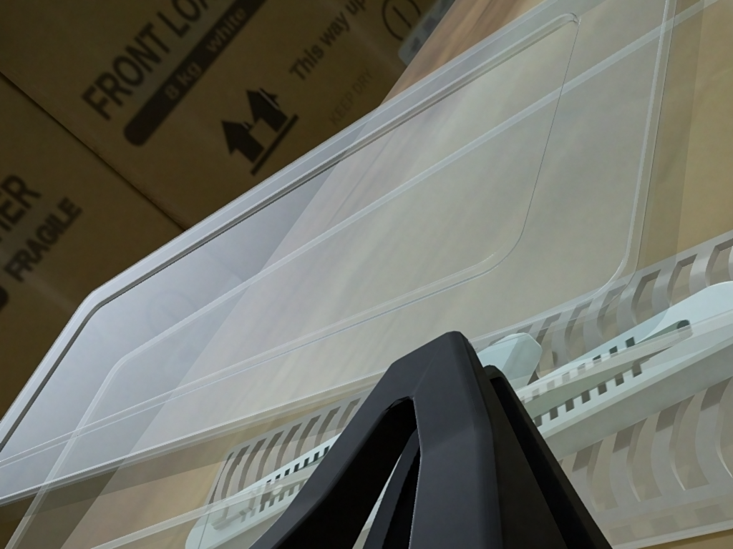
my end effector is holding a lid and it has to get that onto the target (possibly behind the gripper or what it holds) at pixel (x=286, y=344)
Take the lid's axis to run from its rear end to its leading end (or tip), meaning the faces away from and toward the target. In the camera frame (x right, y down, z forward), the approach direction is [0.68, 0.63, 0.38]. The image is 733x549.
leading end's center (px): (235, 312)
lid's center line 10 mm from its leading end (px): (209, 291)
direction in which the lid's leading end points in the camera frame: [0.68, 0.62, 0.39]
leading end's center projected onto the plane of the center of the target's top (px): (274, 345)

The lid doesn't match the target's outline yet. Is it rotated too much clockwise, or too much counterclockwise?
It's rotated too much clockwise.

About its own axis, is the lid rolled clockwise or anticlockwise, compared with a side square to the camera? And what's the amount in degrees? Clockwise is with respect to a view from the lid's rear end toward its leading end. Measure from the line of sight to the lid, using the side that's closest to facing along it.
anticlockwise, 34 degrees

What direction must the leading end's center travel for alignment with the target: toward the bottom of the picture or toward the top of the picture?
up

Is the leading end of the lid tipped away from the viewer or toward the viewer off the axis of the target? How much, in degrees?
away, 1 degree

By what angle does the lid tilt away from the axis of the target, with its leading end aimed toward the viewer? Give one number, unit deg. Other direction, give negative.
-1

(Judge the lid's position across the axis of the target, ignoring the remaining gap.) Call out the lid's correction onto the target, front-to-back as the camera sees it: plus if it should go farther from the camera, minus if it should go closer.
-7.0 mm

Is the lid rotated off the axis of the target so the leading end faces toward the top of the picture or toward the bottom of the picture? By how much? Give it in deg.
up, 1 degree

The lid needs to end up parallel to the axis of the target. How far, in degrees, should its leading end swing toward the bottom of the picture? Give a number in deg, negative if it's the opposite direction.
+1
